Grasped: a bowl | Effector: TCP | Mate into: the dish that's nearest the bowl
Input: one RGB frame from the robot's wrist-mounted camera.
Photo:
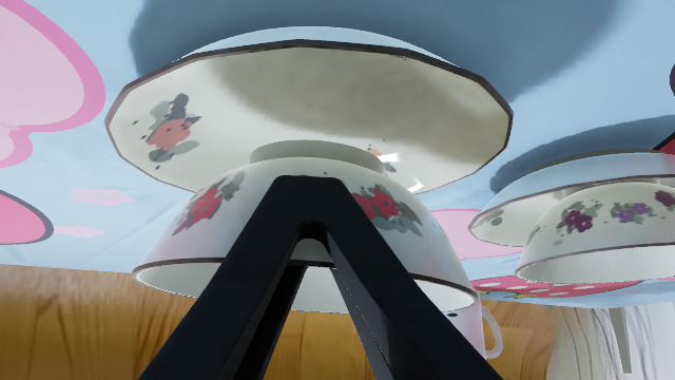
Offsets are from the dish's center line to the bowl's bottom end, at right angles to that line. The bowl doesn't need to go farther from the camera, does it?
Yes, it does.
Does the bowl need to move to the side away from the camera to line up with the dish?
Yes
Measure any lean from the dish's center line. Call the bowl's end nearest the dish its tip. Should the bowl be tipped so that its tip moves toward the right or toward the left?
Its tip should move toward the left.
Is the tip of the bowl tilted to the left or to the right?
The tip is tilted to the right.
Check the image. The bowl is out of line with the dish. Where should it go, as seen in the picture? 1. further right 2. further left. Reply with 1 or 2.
2
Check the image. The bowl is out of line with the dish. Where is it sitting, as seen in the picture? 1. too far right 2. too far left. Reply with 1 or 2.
1
